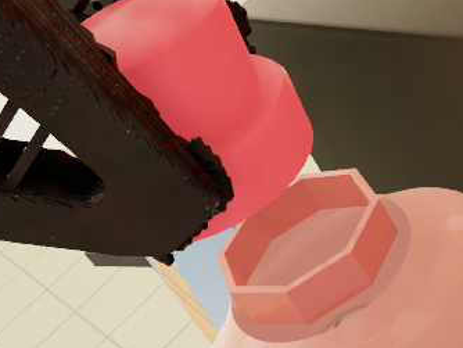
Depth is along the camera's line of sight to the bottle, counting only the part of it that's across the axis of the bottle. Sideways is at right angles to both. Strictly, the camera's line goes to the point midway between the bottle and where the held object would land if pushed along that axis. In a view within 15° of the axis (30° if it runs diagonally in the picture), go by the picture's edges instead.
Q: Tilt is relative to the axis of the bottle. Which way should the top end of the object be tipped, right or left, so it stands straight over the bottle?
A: It should be tipped left.

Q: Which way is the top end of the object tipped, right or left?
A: It's tipped right.

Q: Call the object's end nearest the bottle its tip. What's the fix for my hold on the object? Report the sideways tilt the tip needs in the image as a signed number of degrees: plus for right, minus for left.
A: 7°

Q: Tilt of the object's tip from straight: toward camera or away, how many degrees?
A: Away, 3°

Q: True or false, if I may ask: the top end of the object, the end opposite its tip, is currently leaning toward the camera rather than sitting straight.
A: True

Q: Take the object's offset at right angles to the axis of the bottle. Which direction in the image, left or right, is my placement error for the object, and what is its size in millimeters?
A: Left, 7 mm

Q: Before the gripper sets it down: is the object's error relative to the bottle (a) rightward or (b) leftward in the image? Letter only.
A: b

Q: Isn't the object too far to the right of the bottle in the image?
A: No

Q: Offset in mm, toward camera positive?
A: -4 mm
